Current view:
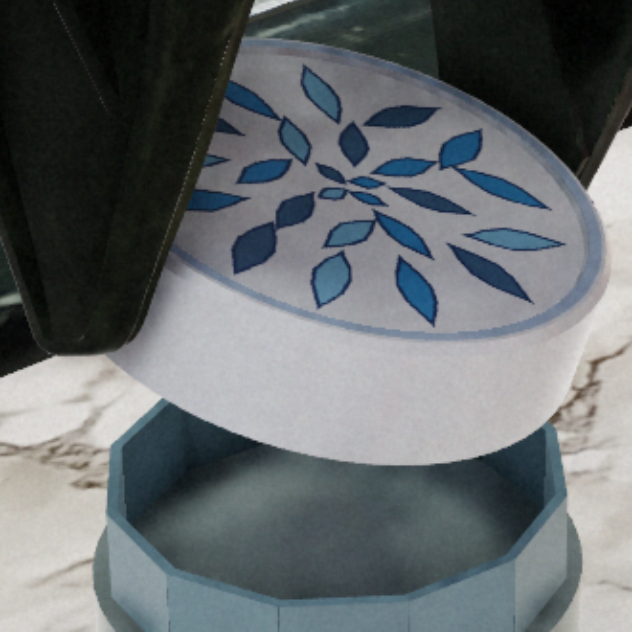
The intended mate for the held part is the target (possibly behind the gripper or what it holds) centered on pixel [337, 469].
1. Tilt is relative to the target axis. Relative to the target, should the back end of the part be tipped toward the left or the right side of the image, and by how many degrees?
Toward the left side, 16 degrees
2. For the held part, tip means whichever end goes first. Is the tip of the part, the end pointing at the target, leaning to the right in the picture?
No
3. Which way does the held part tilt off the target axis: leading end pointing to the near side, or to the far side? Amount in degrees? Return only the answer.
far side, 4°
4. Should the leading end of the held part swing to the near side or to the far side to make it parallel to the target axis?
near side
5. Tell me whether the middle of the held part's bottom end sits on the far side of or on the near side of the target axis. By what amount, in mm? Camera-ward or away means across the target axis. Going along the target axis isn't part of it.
near side, 2.3 mm
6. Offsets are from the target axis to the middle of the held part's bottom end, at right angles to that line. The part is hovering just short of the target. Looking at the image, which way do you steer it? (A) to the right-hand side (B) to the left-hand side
A
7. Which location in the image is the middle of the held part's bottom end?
(314, 292)
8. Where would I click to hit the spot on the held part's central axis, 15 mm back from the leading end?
(347, 188)
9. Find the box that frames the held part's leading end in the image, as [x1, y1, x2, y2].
[46, 141, 572, 465]
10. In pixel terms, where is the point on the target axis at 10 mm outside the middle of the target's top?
(335, 400)
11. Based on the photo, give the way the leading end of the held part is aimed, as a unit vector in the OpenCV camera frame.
[-0.29, 0.82, 0.50]
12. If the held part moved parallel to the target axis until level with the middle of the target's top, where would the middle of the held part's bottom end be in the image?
(320, 480)
